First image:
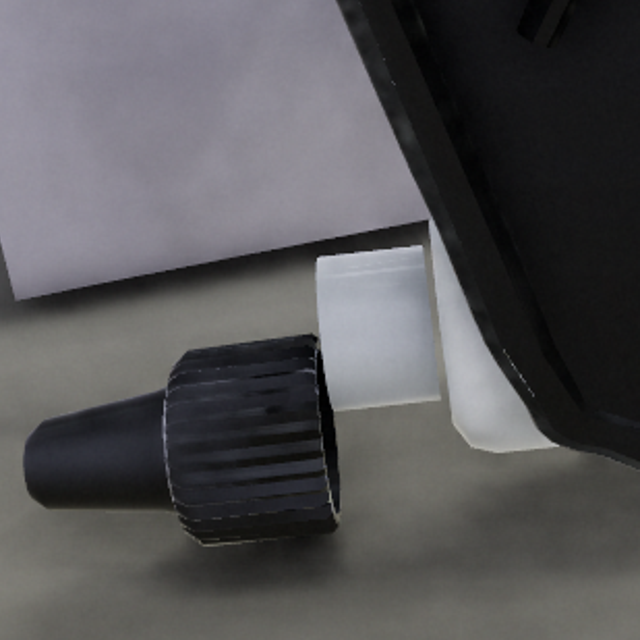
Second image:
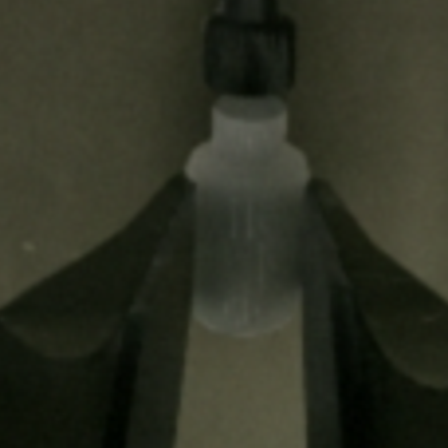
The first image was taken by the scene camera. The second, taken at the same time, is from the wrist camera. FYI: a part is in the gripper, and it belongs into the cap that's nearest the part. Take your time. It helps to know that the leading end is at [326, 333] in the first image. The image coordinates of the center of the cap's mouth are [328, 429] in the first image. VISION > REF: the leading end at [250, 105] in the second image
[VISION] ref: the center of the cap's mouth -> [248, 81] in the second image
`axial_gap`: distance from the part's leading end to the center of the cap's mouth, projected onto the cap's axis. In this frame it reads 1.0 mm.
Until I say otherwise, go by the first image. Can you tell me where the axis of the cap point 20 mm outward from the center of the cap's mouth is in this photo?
[580, 398]

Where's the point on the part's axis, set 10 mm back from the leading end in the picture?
[454, 319]

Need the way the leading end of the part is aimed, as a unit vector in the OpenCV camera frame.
[-0.99, 0.12, 0.05]

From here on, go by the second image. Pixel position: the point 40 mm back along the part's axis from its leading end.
[242, 304]

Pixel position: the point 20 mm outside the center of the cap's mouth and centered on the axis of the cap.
[245, 184]

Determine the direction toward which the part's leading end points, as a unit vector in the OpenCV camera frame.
[0.03, -0.90, -0.44]

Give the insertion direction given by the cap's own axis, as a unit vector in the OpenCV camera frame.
[0.02, -0.90, -0.43]

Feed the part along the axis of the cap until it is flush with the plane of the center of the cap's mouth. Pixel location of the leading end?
[250, 100]

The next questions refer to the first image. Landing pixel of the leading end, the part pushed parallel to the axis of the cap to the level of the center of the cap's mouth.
[313, 335]

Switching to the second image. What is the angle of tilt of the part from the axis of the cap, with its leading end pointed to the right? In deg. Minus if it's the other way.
1

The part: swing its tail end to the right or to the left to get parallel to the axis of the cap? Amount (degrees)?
Right, 1°

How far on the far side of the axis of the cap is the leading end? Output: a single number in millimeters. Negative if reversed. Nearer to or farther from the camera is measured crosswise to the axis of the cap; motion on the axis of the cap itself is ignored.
-8

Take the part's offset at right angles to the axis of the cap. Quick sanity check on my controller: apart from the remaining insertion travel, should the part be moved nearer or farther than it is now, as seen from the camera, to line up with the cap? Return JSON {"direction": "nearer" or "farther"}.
{"direction": "farther"}

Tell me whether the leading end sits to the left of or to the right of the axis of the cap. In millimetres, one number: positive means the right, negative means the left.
0
